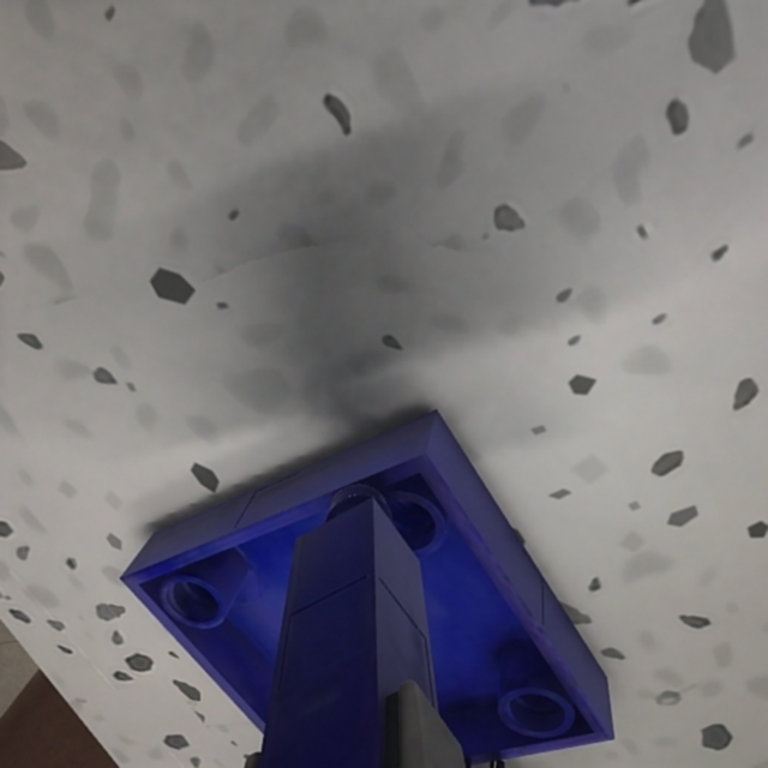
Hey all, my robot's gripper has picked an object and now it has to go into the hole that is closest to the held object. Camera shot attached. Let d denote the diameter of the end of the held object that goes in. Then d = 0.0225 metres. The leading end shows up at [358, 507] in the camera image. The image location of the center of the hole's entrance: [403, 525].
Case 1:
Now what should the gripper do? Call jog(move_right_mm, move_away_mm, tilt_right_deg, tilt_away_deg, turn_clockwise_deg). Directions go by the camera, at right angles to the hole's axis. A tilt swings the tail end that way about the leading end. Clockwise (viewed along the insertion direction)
jog(18.0, 8.6, -11, 9, 0)
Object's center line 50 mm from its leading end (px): [357, 600]
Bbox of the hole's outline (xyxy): [371, 499, 435, 551]
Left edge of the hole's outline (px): [372, 515]
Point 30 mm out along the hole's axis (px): [388, 582]
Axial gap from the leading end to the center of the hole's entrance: 8 mm
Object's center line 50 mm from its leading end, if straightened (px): [321, 611]
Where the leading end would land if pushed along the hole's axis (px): [363, 494]
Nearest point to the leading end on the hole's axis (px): [399, 539]
